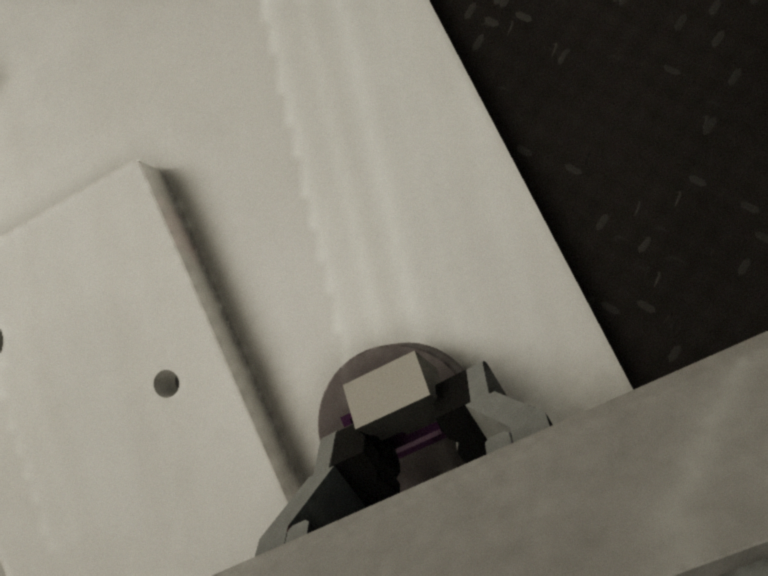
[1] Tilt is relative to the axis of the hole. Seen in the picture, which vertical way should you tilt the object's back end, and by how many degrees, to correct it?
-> Down, 19°
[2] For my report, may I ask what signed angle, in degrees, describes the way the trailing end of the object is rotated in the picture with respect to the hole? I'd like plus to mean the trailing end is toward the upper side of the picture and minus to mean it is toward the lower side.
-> +19°
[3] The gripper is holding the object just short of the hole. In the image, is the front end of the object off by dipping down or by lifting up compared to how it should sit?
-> down
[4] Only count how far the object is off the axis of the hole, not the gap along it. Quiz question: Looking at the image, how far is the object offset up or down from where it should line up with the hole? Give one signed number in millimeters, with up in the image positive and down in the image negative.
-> +5.2 mm
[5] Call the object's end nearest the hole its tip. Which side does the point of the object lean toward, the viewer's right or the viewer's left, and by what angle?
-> The viewer's right, 14°
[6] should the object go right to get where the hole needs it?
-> no
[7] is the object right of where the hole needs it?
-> yes
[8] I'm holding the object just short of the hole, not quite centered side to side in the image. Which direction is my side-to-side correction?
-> Leftward.
